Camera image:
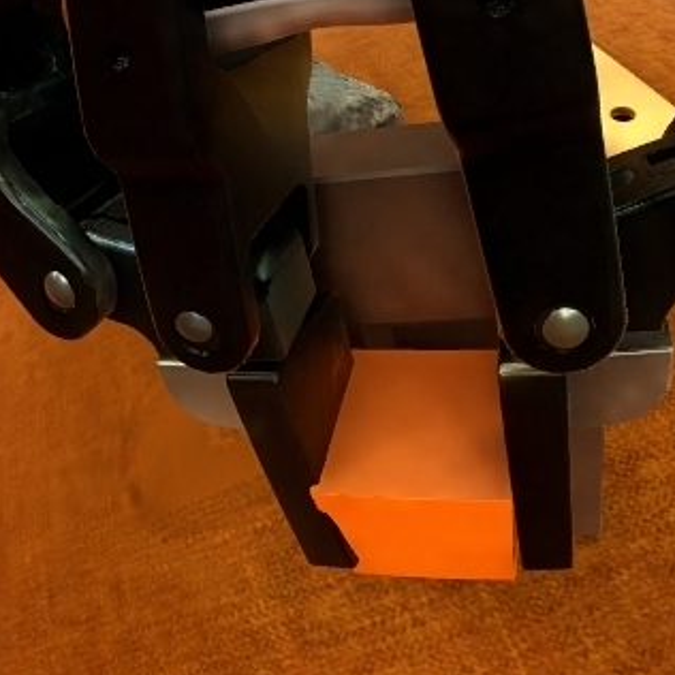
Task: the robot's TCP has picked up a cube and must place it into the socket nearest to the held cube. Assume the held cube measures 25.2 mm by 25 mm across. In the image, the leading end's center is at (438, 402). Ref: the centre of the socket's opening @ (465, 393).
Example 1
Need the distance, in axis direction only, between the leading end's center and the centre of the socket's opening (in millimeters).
2

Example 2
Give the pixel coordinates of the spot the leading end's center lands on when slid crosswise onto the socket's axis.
(464, 402)

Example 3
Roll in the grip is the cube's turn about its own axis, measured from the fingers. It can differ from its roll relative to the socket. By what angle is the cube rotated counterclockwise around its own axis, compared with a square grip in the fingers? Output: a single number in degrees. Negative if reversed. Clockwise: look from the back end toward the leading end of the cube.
-3.4

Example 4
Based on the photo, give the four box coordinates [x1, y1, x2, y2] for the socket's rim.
[359, 313, 560, 455]

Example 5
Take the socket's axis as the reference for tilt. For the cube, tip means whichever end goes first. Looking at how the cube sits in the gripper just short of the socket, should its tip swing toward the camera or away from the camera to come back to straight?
Its tip should swing 8.5° away from the camera.

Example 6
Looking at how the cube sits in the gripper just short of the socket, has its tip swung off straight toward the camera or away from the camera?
Its tip has swung 8.5° toward the camera.

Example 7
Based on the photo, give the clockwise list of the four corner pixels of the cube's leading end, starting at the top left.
(346, 348), (514, 348), (518, 447), (376, 445)

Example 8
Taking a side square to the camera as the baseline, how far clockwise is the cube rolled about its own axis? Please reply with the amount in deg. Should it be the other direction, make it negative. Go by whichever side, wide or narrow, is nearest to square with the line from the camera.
-10.7

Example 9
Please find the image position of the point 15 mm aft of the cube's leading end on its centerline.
(428, 481)

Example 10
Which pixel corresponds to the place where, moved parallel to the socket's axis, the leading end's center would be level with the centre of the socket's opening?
(439, 393)

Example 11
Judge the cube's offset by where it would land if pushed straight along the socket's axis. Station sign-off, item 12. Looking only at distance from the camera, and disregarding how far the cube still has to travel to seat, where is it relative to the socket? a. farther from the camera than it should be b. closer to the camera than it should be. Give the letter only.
a

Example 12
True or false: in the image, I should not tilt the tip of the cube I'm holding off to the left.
True

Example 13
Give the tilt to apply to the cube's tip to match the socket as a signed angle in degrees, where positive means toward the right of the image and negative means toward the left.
+2.0°

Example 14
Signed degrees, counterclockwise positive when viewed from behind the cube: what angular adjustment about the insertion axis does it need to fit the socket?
+3.5

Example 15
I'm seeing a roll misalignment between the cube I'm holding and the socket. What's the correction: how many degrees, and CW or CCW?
3.5° CCW

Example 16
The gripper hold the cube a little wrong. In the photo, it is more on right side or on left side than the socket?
Left side

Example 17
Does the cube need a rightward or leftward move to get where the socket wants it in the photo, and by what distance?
Rightward, 4 mm

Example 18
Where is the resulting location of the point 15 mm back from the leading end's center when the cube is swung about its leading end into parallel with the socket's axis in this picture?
(426, 472)
